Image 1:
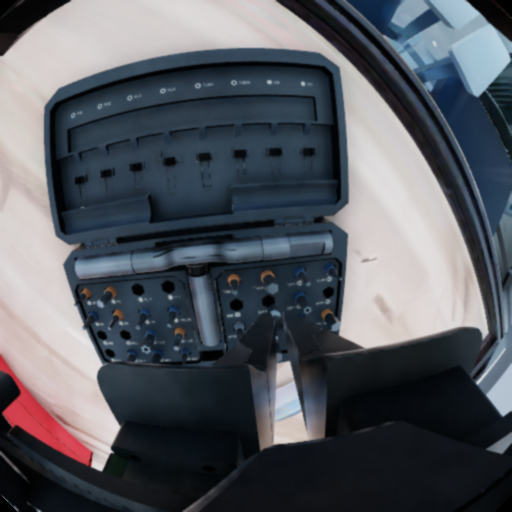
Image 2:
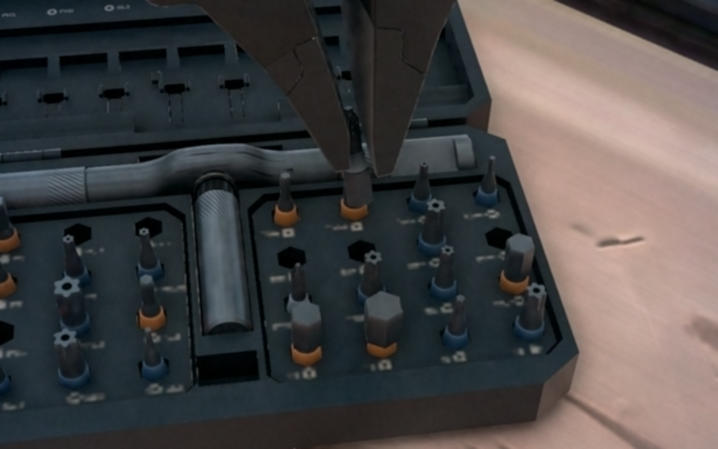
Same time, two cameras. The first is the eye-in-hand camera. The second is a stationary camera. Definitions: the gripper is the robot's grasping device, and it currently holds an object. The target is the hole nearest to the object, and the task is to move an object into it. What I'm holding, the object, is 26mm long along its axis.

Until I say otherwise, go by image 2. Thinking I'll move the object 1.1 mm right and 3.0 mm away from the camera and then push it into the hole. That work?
Not yet. That move goes the wrong way. Tilt the object's rear end 8 deg right and 14 deg toward the camera, pivoting on its leading end. Shift the object 1.1 mm right and 3.0 mm toward the camera. Then slide it straight in.
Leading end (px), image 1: (272, 310)
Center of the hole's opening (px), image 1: (268, 301)
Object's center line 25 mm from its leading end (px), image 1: (278, 328)
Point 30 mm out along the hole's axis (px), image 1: (280, 333)
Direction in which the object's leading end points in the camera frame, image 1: [-0.02, -0.07, 1.00]
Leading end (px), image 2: (359, 200)
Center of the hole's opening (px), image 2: (362, 251)
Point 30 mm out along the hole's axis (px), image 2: (365, 165)
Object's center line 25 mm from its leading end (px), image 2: (348, 110)
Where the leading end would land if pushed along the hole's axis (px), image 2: (358, 242)
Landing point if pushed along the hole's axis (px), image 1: (267, 296)
